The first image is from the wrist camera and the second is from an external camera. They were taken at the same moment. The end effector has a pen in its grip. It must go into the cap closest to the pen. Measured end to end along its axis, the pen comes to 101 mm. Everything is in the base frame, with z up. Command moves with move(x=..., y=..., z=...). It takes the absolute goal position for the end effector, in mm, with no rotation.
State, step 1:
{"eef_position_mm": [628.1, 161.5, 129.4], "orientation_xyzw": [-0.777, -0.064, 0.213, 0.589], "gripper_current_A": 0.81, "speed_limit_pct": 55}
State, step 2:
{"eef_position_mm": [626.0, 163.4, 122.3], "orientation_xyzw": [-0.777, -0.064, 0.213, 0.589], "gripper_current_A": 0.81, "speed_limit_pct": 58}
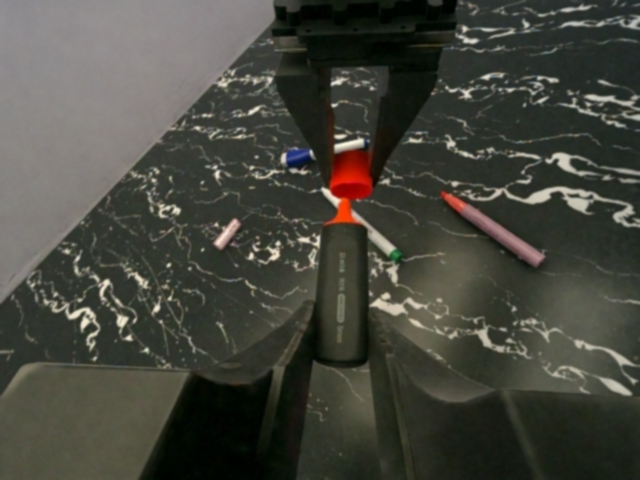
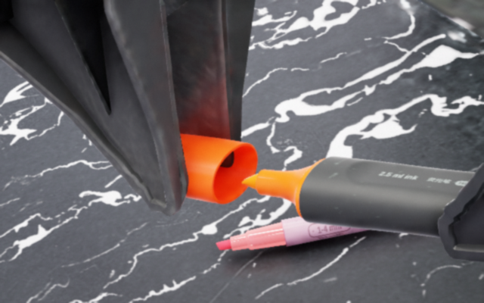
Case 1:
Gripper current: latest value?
0.81 A

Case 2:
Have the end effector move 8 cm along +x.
move(x=706.0, y=163.4, z=122.3)

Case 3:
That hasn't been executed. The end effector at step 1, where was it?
[628.1, 161.5, 129.4]
